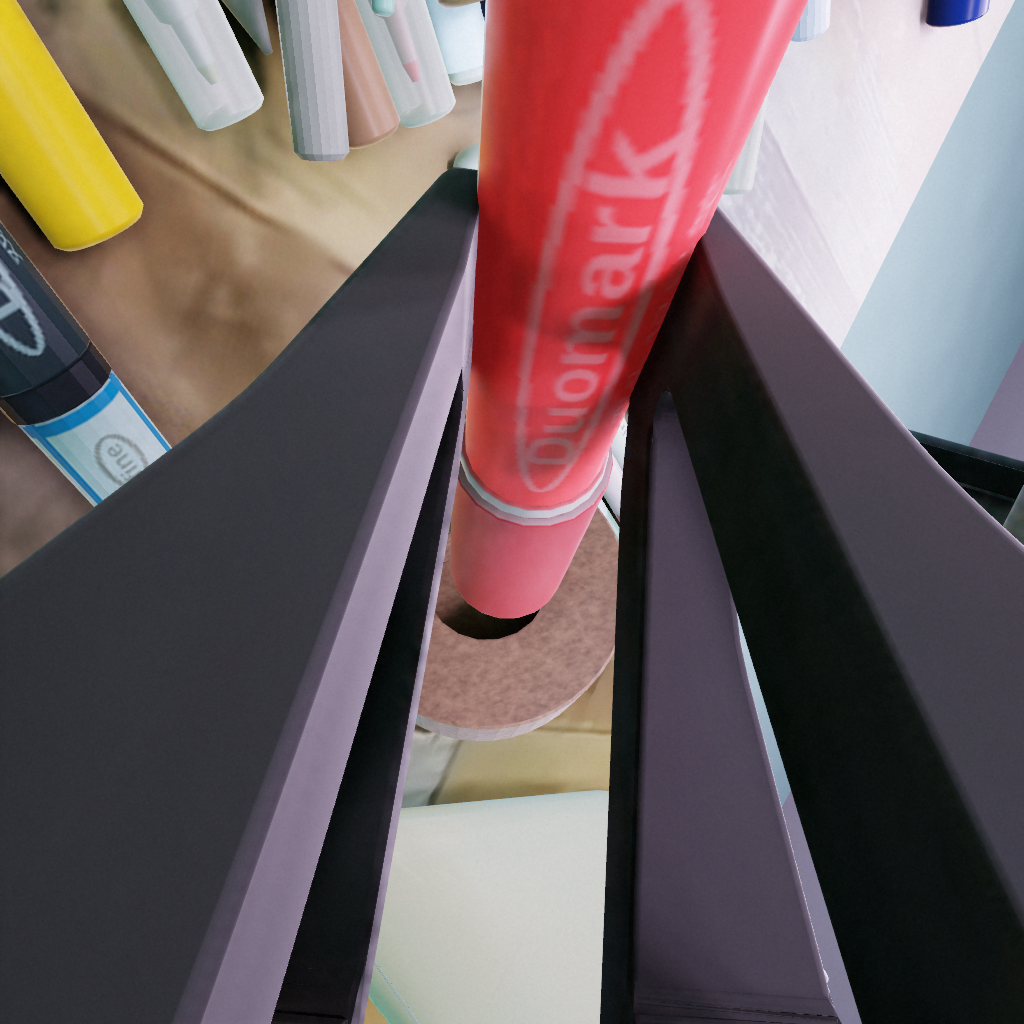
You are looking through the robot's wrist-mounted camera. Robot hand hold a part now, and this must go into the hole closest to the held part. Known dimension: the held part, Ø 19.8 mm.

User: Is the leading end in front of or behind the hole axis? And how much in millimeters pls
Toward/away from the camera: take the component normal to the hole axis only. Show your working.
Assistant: Leading end at (506, 565), hole at (486, 578)
Gap along the axis ≈ 17.3 mm
Pushed straight in, it lands at (499, 593)
Its miss has a component of 11.8 px toward the viewer
Scale that way ≈ 4.78 px/mm
Offset = 11.8 / 4.78 = 2.5 mm
Answer: 2.5 mm in front

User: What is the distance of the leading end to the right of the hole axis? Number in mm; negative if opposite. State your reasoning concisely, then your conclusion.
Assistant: Leading end at (506, 565), hole at (486, 578)
Gap along the axis ≈ 17.3 mm
Pushed straight in, it lands at (499, 593)
Its miss has a component of 15.7 px to the right
Scale that way ≈ 4.99 px/mm
Offset = 15.7 / 4.99 = 3.1 mm
Answer: 3.1

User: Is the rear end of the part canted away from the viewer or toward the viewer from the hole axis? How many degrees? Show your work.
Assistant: If it were straight, the part would be seen about 20° from end-on
It's seen about 19° from end-on
Its rear end leans 20 - 19 = 1° toward the viewer, so its leading end points away from the viewer
Answer: 1 degree toward
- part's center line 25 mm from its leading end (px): (519, 510)
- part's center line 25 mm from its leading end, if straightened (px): (519, 509)
